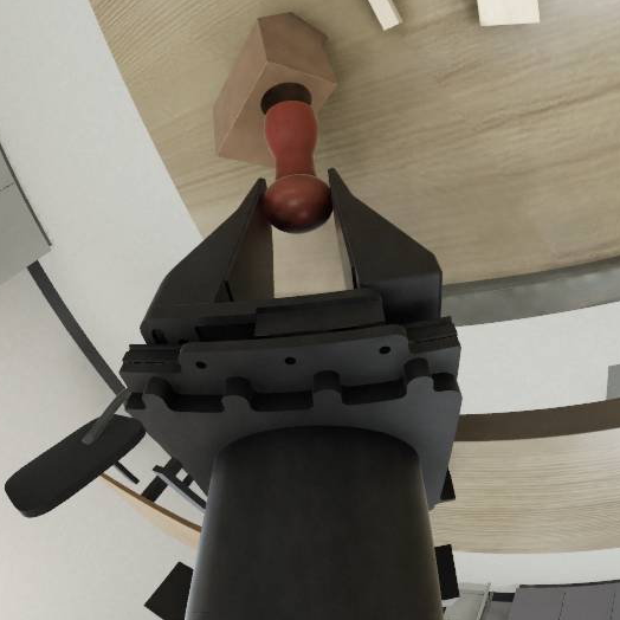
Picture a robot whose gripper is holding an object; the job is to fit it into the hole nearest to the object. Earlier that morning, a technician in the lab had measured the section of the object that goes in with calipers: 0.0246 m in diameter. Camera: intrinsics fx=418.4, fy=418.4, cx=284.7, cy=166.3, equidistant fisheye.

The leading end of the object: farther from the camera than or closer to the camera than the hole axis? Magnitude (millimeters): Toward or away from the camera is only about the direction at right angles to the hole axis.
Closer, 3.7 mm

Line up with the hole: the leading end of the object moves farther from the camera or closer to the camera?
Farther

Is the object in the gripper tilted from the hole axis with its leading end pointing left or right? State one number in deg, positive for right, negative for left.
+6

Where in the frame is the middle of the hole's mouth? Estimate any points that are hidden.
[286, 102]

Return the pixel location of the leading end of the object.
[290, 119]

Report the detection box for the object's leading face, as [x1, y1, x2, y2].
[264, 99, 316, 137]

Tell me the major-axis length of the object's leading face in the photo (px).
53 px

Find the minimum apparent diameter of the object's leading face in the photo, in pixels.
38 px

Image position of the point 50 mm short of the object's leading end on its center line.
[298, 210]

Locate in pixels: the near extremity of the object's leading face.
[285, 99]

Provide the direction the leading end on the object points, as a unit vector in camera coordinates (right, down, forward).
[-0.06, -0.77, 0.63]

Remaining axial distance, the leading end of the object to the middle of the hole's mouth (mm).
15.9 mm

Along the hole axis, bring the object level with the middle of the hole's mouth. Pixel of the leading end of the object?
[284, 97]
